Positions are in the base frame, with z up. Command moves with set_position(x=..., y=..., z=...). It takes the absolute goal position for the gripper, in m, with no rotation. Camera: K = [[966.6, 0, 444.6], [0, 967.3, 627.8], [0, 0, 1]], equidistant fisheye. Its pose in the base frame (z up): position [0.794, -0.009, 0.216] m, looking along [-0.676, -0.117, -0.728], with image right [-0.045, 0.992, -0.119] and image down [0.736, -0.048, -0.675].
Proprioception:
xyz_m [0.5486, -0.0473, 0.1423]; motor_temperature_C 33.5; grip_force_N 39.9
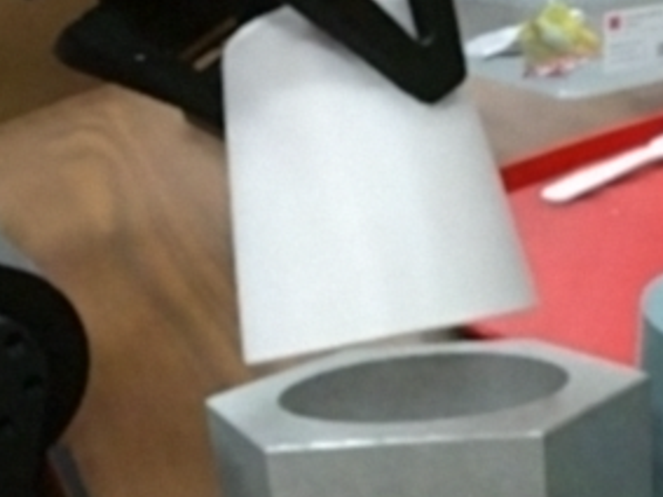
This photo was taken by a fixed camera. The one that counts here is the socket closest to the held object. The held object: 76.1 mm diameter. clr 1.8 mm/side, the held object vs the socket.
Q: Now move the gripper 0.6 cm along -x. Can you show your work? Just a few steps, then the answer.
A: Now at [0.5486, -0.0473, 0.1423]
Move by [-0.0060, 0.0000, 0.0000]
x: 0.5486 - 0.0060 = 0.5426
y: -0.0473 + 0.0000 = -0.0473
z: 0.1423 + 0.0000 = 0.1423
Answer: set_position(x=0.5426, y=-0.0473, z=0.1423)
